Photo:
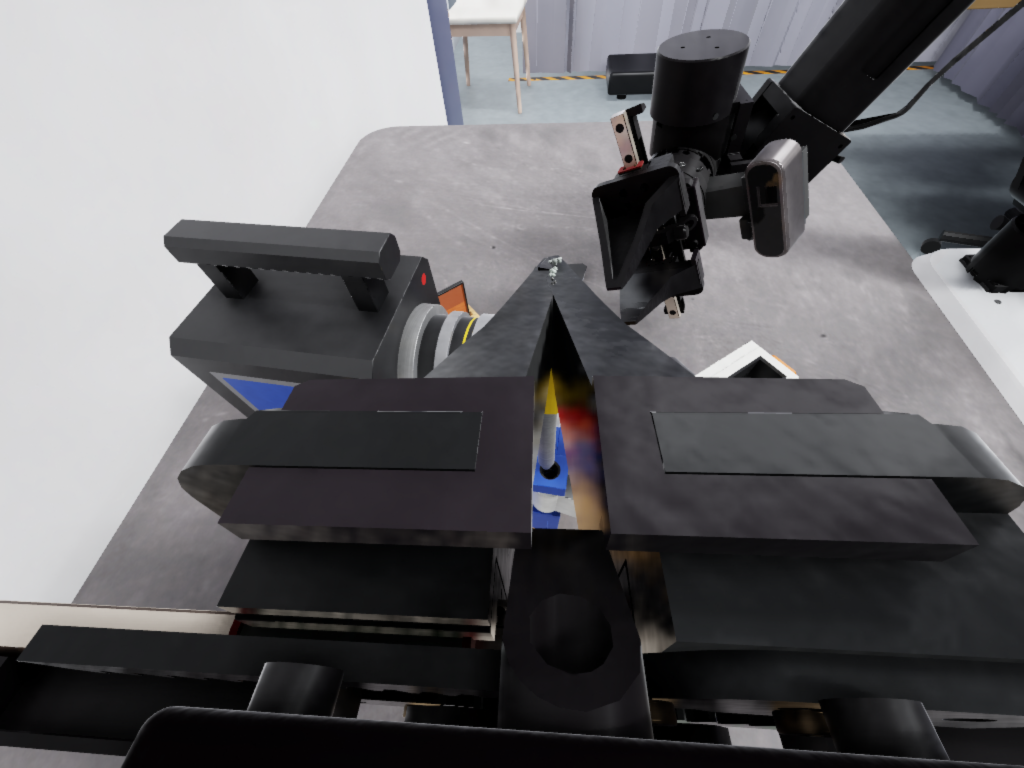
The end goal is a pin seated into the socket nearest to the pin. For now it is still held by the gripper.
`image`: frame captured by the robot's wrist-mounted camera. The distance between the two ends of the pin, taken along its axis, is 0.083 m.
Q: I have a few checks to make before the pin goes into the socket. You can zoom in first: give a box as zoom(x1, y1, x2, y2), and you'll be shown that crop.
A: zoom(500, 400, 600, 500)
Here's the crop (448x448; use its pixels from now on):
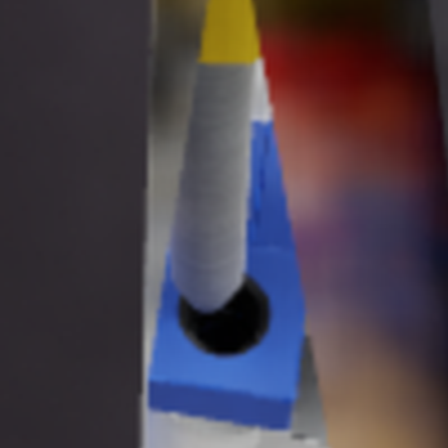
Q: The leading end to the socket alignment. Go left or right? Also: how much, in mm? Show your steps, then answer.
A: Leading end at (206, 293), socket at (224, 312)
Gap along the axis ≈ 5.3 mm
Pushed straight in, it lands at (205, 314)
Its miss has a component of 18.3 px left
Scale that way ≈ 10.06 px/mm
Offset = 18.3 / 10.06 = 1.8 mm
So: right, 1.8 mm
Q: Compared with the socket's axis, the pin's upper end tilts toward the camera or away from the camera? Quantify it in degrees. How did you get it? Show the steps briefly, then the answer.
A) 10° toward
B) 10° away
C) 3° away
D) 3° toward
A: If it were straight, the pin would be seen about 23° from end-on
It's seen about 26° from end-on
Its upper end leans 26 - 23 = 3° away from the camera, so its leading end points toward the camera
So: C
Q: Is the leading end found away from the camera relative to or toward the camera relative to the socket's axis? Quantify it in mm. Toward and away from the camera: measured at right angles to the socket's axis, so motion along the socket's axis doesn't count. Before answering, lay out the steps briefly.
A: Leading end at (206, 293), socket at (224, 312)
Gap along the axis ≈ 5.3 mm
Pushed straight in, it lands at (205, 314)
Its miss has a component of 3.4 px toward the camera
Scale that way ≈ 9.47 px/mm
Offset = 3.4 / 9.47 = 0.4 mm
So: toward, 0.4 mm
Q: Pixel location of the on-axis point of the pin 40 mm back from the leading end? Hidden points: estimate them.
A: (210, 67)
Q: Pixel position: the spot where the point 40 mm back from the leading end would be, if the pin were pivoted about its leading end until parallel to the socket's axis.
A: (215, 94)
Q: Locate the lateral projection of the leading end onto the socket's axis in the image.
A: (225, 291)
